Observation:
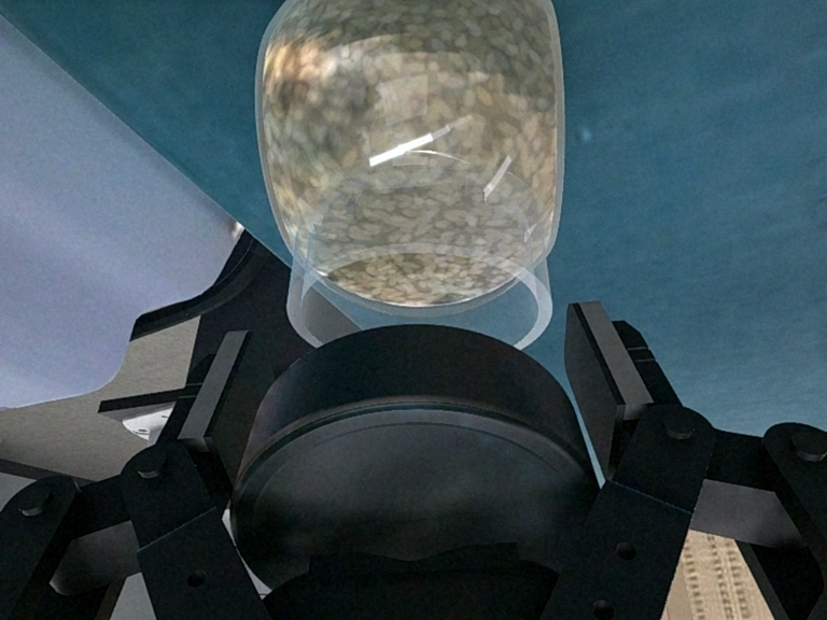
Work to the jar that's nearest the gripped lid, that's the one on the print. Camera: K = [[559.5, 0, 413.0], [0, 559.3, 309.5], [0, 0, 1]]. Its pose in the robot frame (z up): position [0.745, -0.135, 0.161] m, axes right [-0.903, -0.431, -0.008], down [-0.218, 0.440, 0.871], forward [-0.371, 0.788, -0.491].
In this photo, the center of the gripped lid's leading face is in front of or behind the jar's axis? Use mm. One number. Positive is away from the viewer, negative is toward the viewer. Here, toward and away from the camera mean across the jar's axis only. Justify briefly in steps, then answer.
Leading end at (416,454), jar at (419,320)
Gap along the axis ≈ 31.3 mm
Pushed straight on, it lands at (417,319)
Its miss has a component of 1.3 px toward the viewer
Scale that way ≈ 2.05 px/mm
Offset = 1.3 / 2.05 = 0.6 mm
=> -0.6
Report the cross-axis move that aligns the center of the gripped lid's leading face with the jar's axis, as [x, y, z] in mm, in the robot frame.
[-0.7, 0.3, 0.0]
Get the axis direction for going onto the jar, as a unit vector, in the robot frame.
[0.00, 0.00, -1.00]
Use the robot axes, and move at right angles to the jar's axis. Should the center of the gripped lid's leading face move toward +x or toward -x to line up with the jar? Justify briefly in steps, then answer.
Move to the right ≈ 0.5 mm, along [-0.90, -0.44, 0.00]
Move away from the viewer ≈ 0.6 mm, along [-0.44, 0.90, 0.00]
x: 0.5 × -0.9 + 0.6 × -0.44 = -0.7 mm
=> -x
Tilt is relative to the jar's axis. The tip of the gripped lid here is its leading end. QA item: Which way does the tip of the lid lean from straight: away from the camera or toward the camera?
The tip leans 27° away from the camera.
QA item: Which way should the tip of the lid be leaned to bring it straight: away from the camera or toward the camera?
The tip should be leaned 27° toward the camera.
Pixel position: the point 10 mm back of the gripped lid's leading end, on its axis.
(416,494)
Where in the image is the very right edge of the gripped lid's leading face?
(577,454)
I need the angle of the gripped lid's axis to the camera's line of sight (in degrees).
48
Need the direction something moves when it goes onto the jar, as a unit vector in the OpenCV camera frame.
[0.01, -0.87, 0.49]
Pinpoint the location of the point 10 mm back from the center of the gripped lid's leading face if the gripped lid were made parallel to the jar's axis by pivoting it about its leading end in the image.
(415,505)
